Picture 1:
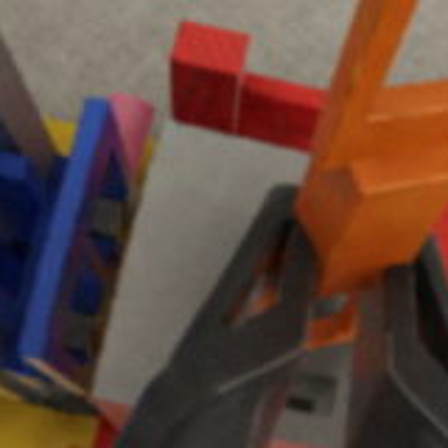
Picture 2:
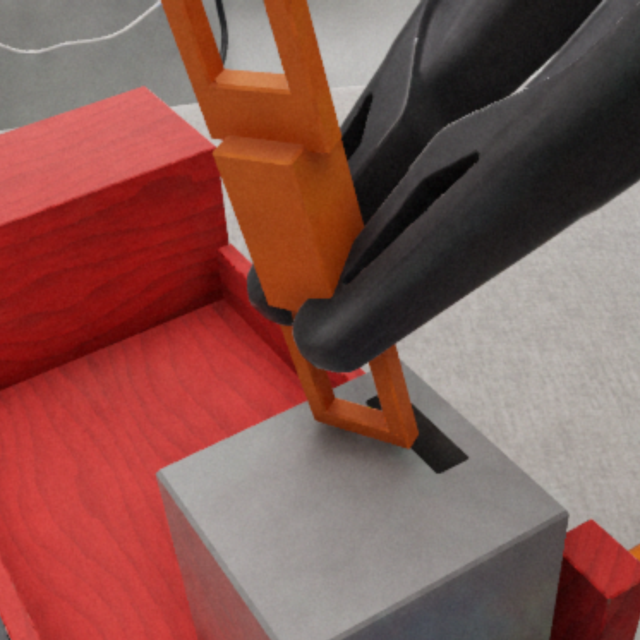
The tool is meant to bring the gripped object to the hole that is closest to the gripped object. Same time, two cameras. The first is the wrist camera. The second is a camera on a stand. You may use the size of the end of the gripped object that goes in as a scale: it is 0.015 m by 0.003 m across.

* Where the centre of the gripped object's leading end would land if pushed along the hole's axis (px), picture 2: (366, 436)
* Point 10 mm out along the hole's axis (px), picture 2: (415, 373)
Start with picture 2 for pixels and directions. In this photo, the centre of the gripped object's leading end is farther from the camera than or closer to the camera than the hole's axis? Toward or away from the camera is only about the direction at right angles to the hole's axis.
Closer
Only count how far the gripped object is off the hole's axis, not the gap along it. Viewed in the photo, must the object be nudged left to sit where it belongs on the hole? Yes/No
No
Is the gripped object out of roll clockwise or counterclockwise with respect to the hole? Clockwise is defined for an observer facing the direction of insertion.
Counterclockwise
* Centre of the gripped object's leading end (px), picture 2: (365, 427)
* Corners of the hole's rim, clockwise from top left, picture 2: (363, 401), (394, 386), (470, 458), (437, 475)
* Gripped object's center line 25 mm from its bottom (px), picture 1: (342, 255)
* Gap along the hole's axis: 1.7 mm
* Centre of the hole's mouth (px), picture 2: (415, 428)
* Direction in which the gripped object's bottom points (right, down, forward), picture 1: [-0.24, 0.51, 0.82]
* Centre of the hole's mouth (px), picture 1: (270, 384)
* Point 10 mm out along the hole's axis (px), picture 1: (277, 373)
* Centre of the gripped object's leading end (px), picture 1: (301, 340)
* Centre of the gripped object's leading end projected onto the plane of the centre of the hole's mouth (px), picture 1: (299, 343)
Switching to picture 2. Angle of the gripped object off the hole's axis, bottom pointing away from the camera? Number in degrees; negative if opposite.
+5
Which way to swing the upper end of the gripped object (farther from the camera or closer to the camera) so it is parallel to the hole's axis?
Farther
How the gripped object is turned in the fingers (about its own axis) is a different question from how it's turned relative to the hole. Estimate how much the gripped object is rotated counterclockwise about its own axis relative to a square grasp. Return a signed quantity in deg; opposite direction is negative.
+28
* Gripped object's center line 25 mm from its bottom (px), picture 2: (322, 292)
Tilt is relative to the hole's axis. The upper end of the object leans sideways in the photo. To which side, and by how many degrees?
Left, 10°
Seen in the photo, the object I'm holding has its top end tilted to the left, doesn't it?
Yes
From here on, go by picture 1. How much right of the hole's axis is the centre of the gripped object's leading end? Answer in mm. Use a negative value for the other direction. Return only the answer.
+3.7
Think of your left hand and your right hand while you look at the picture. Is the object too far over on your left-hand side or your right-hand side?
It's too far over on the right-hand side.
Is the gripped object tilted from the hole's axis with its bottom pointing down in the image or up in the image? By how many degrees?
10° down
